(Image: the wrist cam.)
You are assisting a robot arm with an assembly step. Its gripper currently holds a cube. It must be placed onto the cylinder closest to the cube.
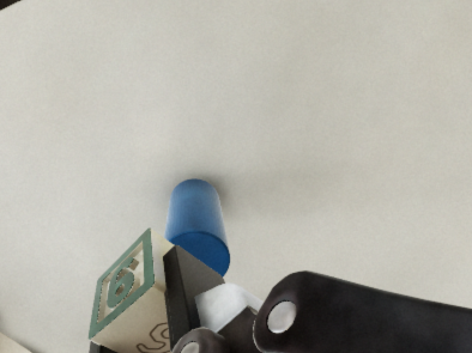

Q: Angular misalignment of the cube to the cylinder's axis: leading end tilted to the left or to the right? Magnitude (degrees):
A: 9 degrees left

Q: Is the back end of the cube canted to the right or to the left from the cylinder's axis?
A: right
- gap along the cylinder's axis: 15 mm
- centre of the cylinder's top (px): (195, 262)

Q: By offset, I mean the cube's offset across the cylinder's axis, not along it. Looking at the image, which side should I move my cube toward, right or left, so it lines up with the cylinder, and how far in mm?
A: Right, 15 mm
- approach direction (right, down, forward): [0.09, -0.29, 0.95]
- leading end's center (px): (154, 276)

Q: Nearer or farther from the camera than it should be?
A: nearer

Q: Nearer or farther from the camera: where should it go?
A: farther

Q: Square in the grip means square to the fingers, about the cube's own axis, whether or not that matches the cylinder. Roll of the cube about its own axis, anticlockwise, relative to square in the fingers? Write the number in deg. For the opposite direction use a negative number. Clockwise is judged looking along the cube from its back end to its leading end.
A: -1
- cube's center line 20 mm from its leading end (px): (158, 314)
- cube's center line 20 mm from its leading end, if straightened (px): (148, 314)
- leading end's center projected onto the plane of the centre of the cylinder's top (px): (158, 253)
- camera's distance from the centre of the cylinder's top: 13.1 cm
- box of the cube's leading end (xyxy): [96, 226, 211, 316]
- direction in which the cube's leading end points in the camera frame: [-0.06, -0.29, 0.95]
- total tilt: 9 degrees
